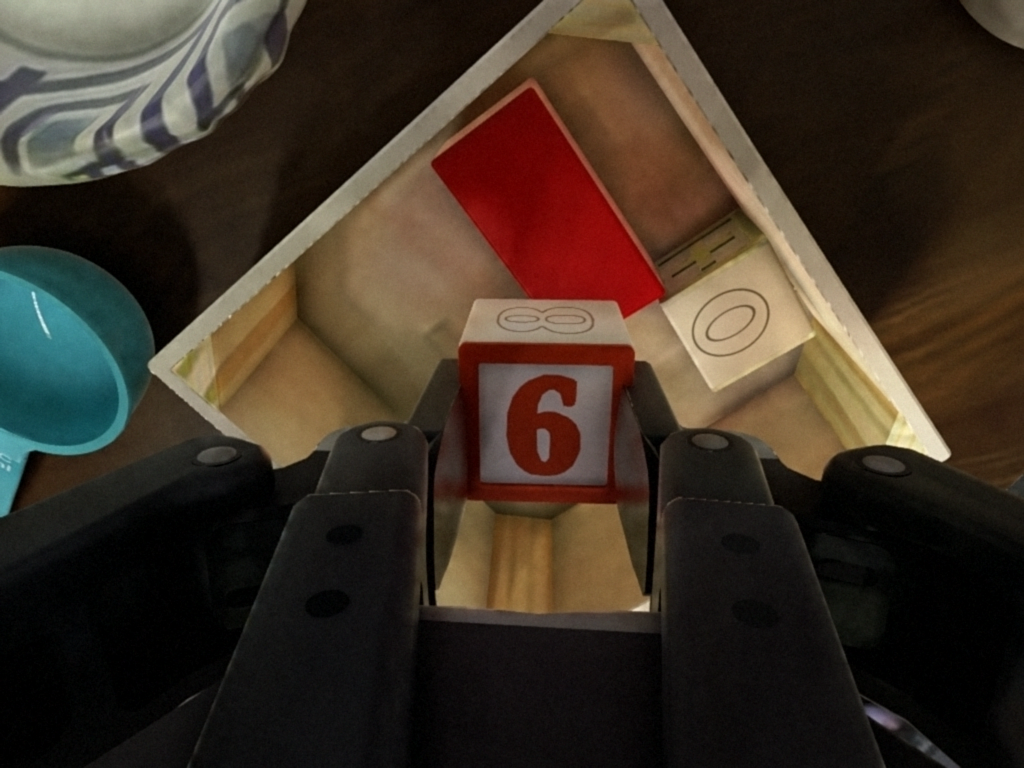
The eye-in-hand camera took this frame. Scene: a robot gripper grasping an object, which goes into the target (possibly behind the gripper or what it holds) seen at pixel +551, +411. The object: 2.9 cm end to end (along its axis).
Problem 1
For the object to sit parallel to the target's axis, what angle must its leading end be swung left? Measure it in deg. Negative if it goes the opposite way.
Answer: 0

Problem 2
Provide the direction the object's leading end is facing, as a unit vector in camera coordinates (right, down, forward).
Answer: [0.05, -0.36, 0.93]

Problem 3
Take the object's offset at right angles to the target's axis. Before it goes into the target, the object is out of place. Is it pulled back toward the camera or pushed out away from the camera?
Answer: Pulled back

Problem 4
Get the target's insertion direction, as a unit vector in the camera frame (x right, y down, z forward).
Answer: [0.05, -0.47, 0.88]

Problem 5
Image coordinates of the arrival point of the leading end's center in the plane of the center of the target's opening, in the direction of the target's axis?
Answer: (544, 348)

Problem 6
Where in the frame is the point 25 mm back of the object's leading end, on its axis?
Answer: (543, 416)

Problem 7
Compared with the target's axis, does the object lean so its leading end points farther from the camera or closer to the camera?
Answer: Farther

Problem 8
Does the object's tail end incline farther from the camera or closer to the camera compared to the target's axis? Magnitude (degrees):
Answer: Closer, 7 deg

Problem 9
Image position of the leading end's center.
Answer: (544, 367)

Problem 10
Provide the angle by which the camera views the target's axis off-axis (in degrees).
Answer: 30 deg
